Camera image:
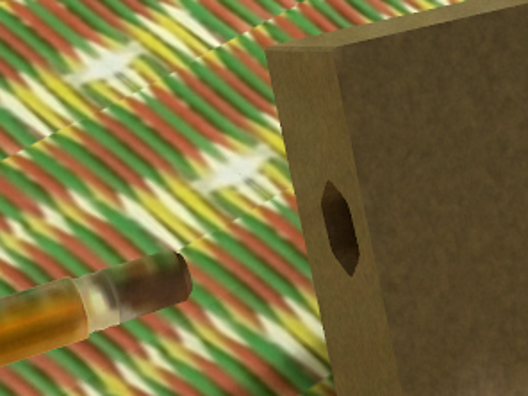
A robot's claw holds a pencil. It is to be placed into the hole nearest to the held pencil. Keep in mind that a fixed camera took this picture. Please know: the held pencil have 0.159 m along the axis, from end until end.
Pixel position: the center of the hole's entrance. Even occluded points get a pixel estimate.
[339, 228]

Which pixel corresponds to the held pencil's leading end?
[185, 272]

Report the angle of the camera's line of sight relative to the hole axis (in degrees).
73

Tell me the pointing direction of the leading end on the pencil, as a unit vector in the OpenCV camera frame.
[0.90, -0.29, 0.33]

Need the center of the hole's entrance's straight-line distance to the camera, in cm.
25.7 cm

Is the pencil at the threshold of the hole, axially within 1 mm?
No

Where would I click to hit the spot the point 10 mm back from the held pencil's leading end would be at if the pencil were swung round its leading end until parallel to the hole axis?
[107, 292]

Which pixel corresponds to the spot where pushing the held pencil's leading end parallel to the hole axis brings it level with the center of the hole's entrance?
[357, 227]

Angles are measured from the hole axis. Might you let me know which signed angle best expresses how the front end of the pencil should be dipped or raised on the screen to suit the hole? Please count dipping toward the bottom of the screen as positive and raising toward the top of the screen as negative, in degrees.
+3°

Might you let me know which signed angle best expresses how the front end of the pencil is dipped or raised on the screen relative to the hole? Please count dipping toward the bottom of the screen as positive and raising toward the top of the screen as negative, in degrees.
-3°

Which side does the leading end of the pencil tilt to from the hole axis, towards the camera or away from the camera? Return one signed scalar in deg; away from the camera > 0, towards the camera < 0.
1

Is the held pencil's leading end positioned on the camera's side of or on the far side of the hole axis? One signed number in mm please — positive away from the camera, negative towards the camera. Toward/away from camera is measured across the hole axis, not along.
-7.6

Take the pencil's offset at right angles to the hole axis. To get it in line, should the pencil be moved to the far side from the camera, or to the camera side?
To the far side from the camera, 7.6 mm.
